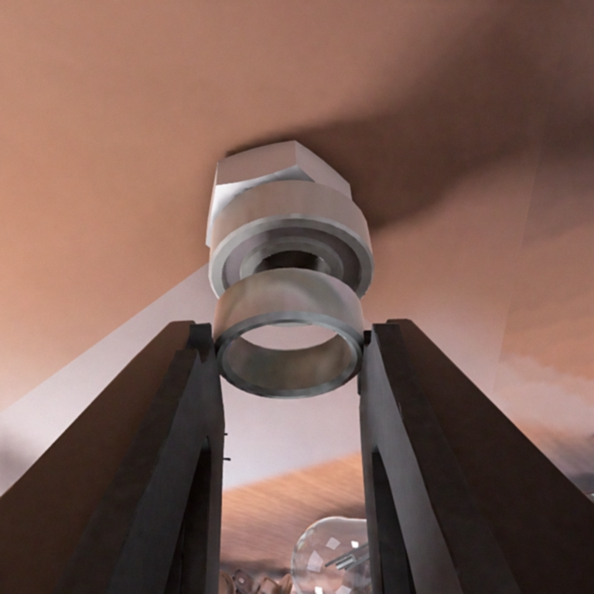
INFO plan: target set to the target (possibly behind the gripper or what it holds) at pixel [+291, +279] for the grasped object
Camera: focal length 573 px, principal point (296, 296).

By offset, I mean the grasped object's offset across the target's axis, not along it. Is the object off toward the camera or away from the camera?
toward the camera
